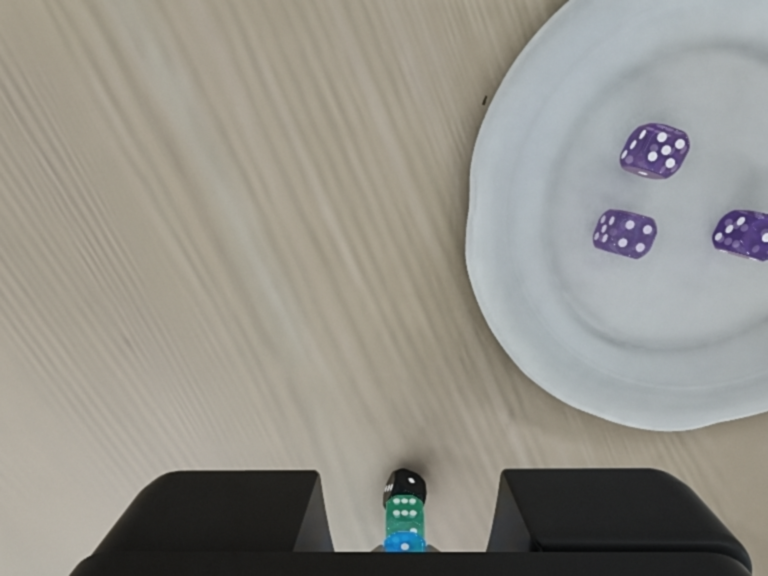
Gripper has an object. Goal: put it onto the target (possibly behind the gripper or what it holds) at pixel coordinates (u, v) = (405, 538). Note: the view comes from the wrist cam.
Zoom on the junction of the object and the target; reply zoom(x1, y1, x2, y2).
zoom(370, 476, 470, 576)
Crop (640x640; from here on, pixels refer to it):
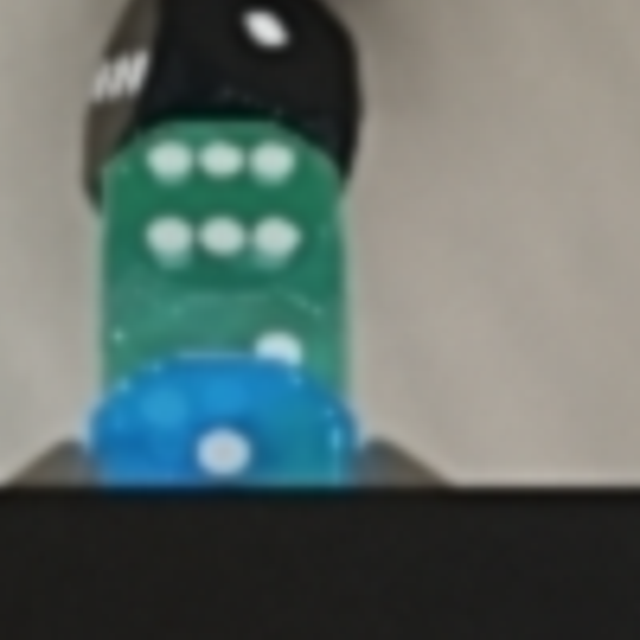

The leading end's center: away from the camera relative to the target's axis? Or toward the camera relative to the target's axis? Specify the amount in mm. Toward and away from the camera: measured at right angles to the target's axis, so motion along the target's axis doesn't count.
Toward, 1.8 mm

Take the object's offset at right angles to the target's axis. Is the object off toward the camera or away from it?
toward

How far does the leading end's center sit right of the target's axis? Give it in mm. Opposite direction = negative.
-0.3

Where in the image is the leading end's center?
[222, 453]

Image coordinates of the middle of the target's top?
[225, 397]

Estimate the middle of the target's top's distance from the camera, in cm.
17.3 cm

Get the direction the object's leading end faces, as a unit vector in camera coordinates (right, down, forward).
[0.03, -0.22, 0.97]

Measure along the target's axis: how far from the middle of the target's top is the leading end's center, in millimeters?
5.4 mm

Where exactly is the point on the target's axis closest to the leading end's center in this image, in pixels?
[227, 480]

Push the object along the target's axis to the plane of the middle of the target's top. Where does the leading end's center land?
[220, 371]

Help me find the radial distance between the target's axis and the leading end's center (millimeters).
1.8 mm
